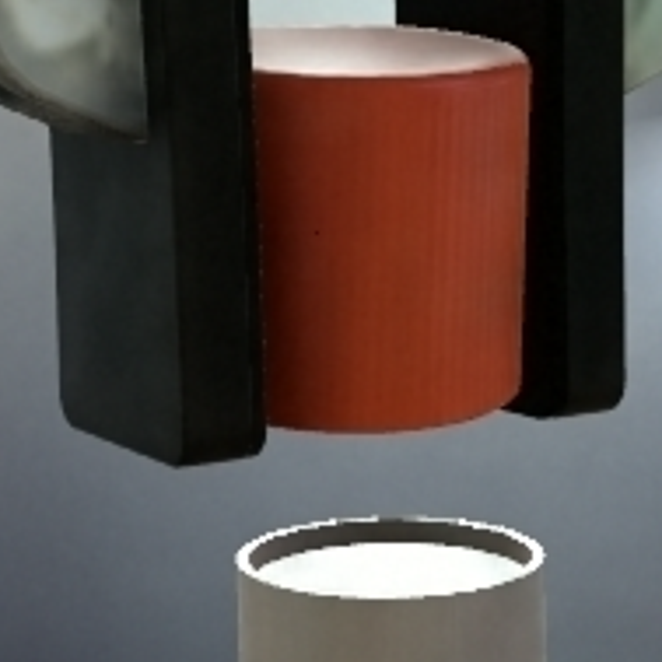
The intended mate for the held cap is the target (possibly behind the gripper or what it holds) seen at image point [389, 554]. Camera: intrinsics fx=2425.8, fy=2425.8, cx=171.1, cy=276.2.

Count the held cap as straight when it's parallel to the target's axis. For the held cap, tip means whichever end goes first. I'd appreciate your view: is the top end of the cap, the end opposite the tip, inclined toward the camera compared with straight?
Yes
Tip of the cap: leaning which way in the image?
Left
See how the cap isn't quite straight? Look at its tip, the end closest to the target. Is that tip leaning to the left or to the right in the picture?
Left
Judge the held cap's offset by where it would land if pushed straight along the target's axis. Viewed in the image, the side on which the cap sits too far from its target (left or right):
Left
